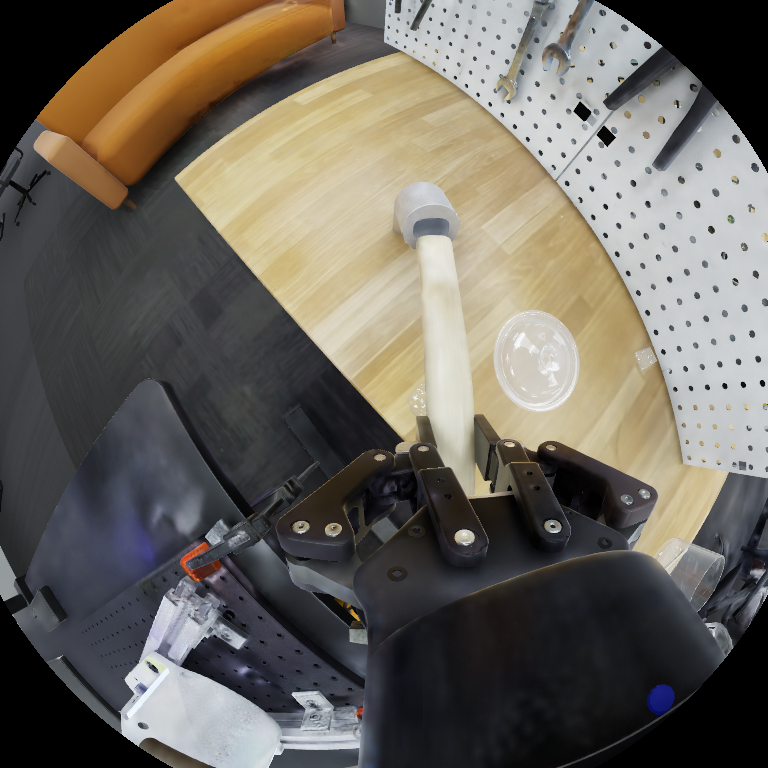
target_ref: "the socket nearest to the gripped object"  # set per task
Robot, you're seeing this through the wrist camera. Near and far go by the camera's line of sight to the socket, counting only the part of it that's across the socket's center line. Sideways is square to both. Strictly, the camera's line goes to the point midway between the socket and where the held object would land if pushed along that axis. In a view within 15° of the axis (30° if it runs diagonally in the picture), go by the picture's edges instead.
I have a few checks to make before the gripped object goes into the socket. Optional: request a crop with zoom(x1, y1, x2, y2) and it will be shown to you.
zoom(370, 170, 570, 370)
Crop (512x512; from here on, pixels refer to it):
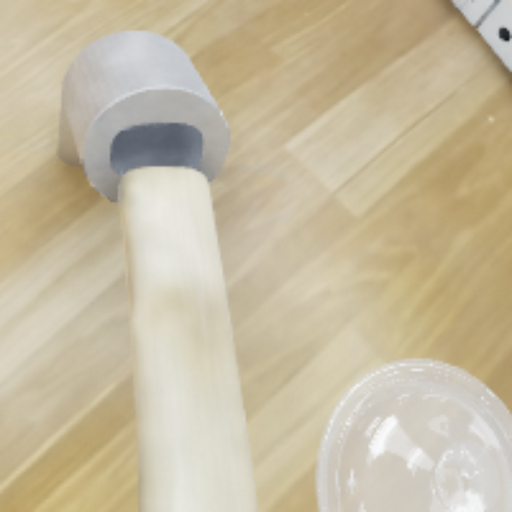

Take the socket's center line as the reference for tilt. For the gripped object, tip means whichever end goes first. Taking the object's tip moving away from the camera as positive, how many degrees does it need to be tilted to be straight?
5°

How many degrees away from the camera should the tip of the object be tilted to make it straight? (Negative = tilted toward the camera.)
5°

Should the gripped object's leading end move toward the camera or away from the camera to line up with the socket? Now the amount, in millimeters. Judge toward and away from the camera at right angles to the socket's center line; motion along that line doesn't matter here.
Toward, 11.7 mm

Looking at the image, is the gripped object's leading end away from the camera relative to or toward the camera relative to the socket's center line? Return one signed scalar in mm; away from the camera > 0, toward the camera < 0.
11.7

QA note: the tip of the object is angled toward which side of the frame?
Right

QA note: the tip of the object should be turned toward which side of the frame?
Left
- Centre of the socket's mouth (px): (157, 151)
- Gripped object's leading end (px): (162, 186)
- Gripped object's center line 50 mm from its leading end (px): (179, 316)
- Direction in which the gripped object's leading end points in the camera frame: [0.00, -0.94, 0.33]
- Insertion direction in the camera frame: [-0.12, -0.88, 0.46]
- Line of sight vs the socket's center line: 36°
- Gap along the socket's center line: 2.4 mm
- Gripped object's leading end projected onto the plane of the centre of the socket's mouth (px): (160, 182)
